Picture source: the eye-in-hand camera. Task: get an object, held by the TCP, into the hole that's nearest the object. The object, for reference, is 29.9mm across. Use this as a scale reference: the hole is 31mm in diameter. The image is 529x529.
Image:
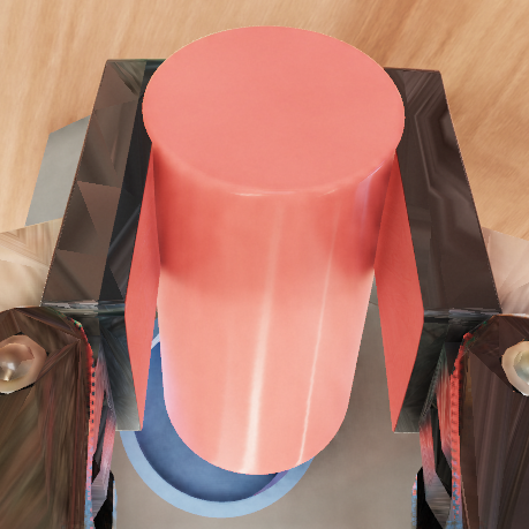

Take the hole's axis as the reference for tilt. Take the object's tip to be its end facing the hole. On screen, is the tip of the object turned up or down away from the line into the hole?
down
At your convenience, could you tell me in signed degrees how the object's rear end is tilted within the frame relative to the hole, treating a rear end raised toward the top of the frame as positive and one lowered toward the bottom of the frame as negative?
+19°
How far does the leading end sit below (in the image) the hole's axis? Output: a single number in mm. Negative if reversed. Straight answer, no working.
-1.2
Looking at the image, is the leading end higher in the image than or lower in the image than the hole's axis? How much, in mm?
1.2 mm higher
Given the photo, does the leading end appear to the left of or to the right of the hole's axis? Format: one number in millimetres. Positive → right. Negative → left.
4.0
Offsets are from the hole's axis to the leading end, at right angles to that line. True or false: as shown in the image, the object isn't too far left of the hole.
True
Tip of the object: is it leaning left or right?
Right.
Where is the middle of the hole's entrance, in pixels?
[224, 398]
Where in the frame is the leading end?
[257, 383]
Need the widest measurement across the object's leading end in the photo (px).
185
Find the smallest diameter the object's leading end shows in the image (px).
170
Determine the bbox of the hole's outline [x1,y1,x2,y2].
[131, 306, 313, 501]
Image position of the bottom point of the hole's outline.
[219, 502]
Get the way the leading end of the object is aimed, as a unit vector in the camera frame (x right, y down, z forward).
[-0.07, 0.77, 0.63]
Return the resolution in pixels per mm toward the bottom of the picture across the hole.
6.3
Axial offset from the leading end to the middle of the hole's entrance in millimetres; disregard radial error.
Hard to tell from nearly end-on: probably 0 to 13 mm. A look from the side would settle it.
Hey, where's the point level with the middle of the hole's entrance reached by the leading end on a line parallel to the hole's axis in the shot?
[248, 391]
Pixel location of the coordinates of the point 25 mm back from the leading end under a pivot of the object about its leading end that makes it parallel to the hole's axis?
[296, 347]
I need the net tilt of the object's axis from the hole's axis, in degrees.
22
